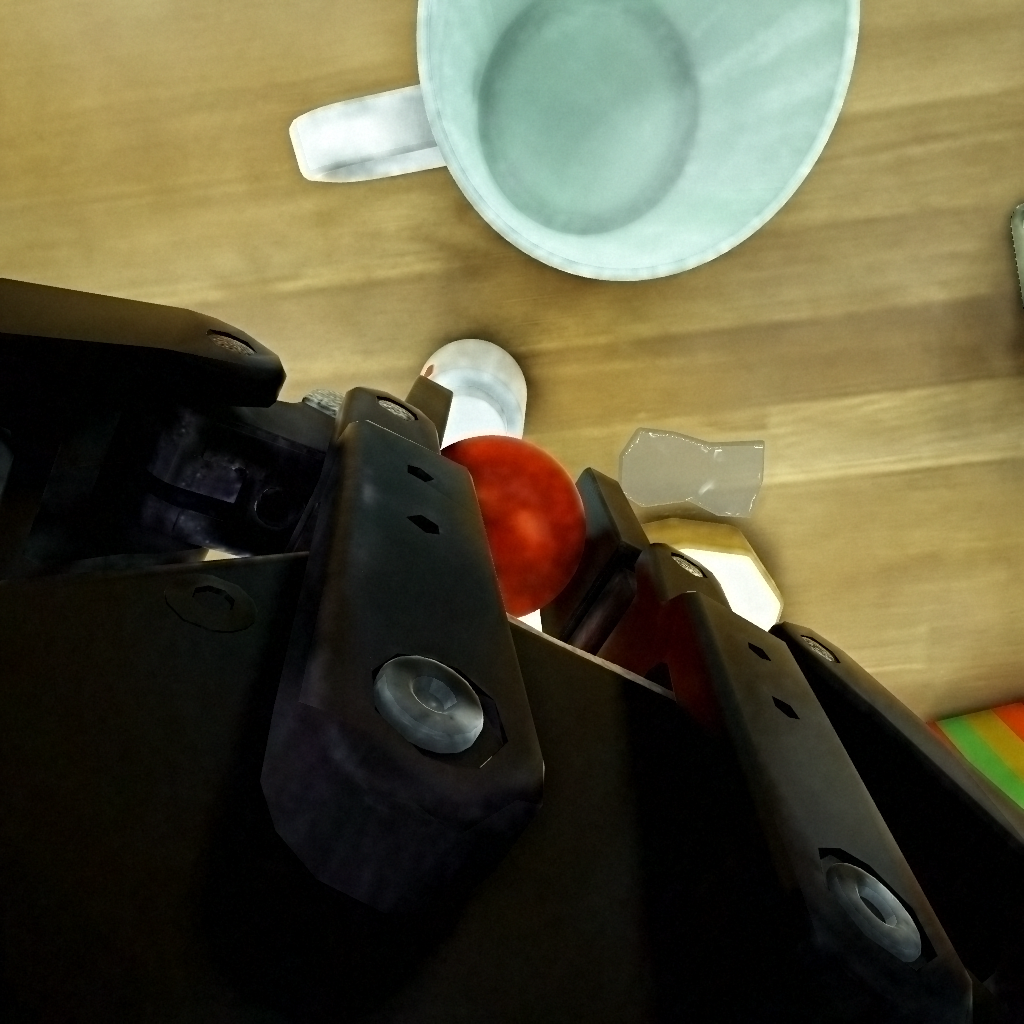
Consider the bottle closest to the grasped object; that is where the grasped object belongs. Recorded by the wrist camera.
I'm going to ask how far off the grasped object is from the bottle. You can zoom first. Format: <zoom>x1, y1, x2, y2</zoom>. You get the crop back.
<zoom>240, 240, 700, 700</zoom>
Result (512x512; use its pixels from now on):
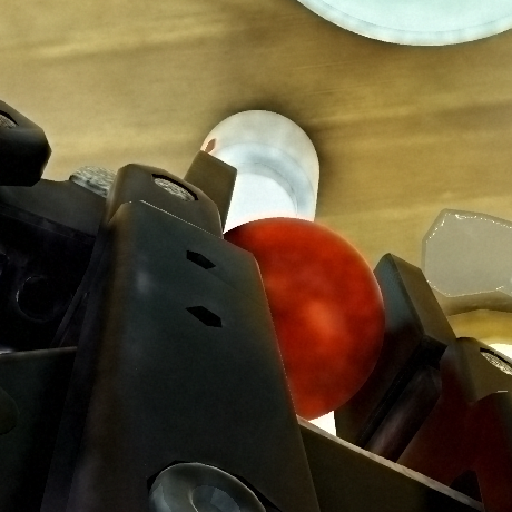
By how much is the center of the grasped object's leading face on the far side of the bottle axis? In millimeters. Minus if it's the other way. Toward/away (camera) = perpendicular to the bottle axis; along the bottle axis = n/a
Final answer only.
-5.7
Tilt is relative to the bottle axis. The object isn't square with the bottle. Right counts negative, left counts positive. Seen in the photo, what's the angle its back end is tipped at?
-2.6°
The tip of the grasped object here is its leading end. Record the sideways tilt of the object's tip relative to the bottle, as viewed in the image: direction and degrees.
Left, 2.6°
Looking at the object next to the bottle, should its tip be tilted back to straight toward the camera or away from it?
Its tip should be tilted back toward the camera.
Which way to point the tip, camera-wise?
Toward the camera.
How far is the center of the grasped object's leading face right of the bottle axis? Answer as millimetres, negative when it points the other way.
7.7
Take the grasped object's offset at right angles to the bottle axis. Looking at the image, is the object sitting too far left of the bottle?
No
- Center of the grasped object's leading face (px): (280, 316)
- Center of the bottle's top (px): (248, 221)
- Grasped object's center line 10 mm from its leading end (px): (282, 340)
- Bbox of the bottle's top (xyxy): [198, 172, 297, 267]
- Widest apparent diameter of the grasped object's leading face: 205 px
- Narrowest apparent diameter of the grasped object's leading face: 193 px
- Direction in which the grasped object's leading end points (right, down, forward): [-0.07, -0.30, 0.95]
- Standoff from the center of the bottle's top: 65.0 mm
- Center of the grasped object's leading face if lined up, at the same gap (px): (223, 344)
